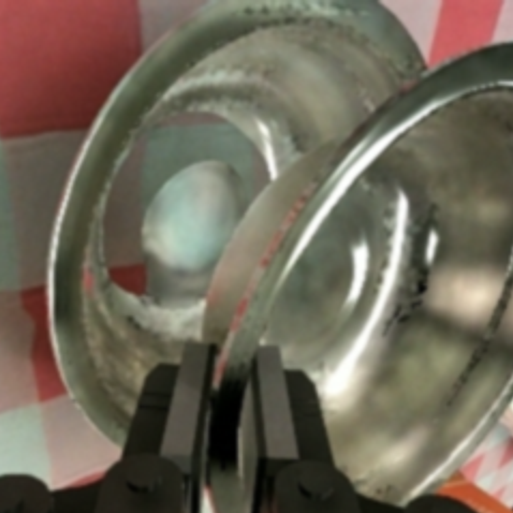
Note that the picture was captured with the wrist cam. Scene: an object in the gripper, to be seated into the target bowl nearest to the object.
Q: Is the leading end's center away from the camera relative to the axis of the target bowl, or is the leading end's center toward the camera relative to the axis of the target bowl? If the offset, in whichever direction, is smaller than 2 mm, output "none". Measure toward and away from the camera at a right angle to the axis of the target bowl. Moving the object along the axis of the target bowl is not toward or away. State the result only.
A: Away

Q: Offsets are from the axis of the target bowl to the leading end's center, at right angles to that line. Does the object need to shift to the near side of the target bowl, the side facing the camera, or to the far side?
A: near

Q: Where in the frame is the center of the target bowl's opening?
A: (279, 272)

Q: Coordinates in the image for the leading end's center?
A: (310, 288)

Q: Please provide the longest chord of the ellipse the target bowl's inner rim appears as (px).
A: 455 px

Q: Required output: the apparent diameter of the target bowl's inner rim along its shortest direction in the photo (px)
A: 309 px

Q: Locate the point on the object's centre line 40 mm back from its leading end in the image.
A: (418, 347)

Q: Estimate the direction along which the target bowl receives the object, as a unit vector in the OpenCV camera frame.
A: [-0.59, -0.49, 0.64]

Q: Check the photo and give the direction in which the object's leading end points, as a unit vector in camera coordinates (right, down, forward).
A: [-0.59, -0.48, 0.65]

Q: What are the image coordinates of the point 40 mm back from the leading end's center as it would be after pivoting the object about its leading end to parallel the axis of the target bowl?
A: (419, 348)

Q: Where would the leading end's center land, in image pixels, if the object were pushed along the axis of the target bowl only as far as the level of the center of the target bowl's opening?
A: (306, 286)
